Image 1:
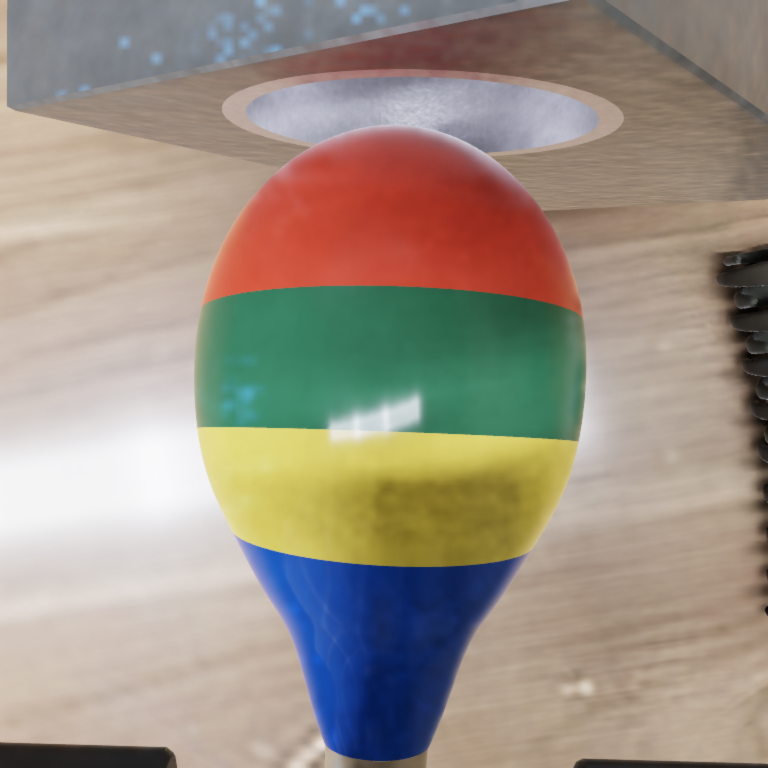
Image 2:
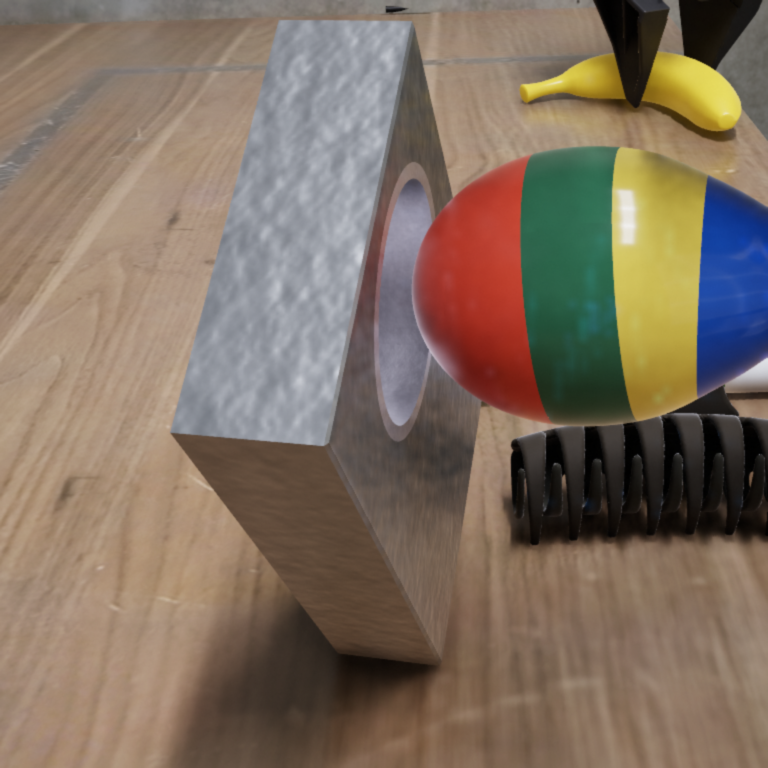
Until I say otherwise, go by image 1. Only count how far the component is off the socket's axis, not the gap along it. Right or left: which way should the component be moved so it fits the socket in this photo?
right

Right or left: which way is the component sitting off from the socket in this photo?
left

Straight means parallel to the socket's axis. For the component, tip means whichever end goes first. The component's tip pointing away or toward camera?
away

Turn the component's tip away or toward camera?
toward

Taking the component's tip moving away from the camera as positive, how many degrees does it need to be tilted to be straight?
-5°

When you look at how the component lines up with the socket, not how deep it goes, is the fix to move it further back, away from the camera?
Yes

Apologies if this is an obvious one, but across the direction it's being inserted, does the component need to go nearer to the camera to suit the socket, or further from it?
further
